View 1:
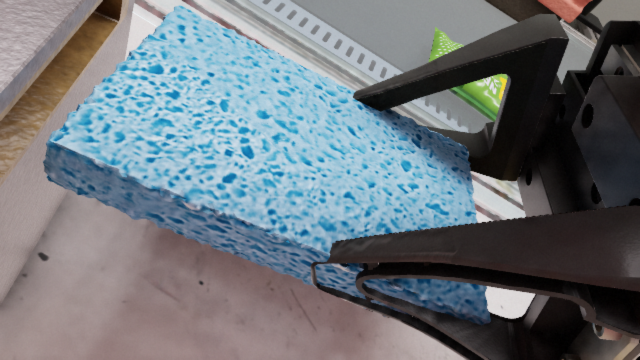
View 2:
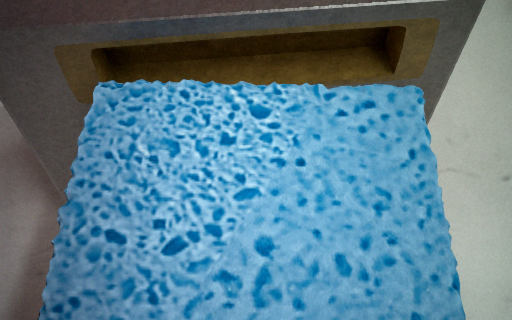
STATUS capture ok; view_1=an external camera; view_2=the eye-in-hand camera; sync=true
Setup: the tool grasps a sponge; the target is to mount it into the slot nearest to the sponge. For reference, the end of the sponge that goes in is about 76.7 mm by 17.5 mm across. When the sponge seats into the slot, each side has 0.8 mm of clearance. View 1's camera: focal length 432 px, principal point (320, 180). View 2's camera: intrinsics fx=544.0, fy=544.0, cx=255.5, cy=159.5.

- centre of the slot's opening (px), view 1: (73, 60)
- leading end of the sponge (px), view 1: (119, 76)
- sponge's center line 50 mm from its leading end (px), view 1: (275, 146)
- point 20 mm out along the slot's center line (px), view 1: (144, 88)
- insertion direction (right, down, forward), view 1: [-0.90, -0.33, -0.29]
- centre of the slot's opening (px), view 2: (252, 62)
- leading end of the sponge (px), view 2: (259, 100)
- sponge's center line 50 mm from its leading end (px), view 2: (255, 300)
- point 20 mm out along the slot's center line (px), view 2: (260, 126)
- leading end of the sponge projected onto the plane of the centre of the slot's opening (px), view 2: (254, 62)
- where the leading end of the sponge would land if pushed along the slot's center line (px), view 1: (74, 59)
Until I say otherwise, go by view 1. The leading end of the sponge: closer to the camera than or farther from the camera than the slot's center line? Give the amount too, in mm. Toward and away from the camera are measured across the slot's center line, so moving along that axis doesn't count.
farther, 0.3 mm
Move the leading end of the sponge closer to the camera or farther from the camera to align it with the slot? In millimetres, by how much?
closer, 0.3 mm
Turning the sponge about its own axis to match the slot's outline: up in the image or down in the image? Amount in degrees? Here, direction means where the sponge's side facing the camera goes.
down, 0.5°
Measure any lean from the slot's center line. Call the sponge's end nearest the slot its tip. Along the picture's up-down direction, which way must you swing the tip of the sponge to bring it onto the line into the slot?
Downward
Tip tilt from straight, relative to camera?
6.1° away from the camera.
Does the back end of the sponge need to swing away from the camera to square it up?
Yes
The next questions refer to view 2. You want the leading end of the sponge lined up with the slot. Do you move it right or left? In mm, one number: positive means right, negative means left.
-0.5
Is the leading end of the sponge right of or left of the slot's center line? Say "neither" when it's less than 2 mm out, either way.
neither
